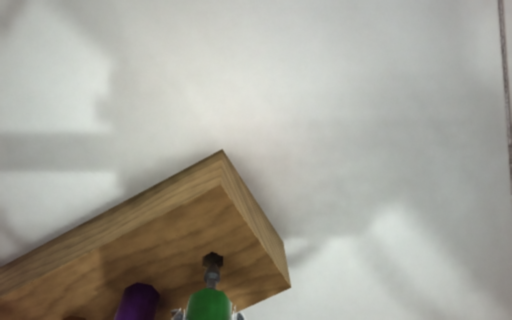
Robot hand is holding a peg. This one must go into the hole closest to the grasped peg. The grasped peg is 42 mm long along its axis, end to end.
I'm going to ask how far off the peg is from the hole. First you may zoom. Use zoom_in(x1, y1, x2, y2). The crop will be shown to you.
zoom_in(150, 190, 280, 320)
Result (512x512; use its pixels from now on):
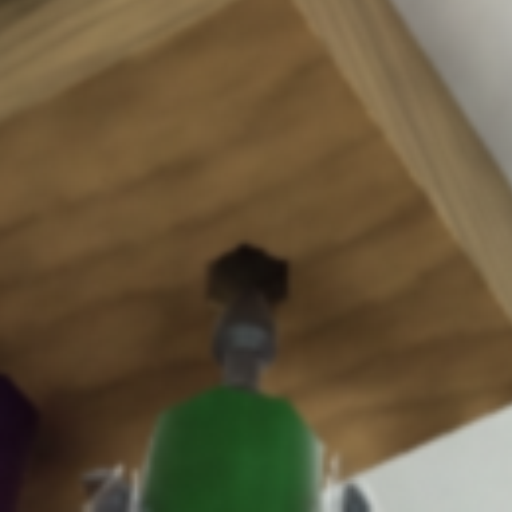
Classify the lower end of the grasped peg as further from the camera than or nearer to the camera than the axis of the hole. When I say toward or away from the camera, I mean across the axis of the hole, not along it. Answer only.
nearer
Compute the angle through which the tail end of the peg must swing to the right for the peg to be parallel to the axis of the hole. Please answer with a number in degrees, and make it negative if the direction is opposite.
1
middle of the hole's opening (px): (247, 282)
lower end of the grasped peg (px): (249, 293)
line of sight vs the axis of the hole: 39 deg
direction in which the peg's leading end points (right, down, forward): [-0.03, -0.43, 0.90]
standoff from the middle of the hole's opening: 4.1 mm
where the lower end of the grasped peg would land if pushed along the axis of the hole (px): (251, 259)
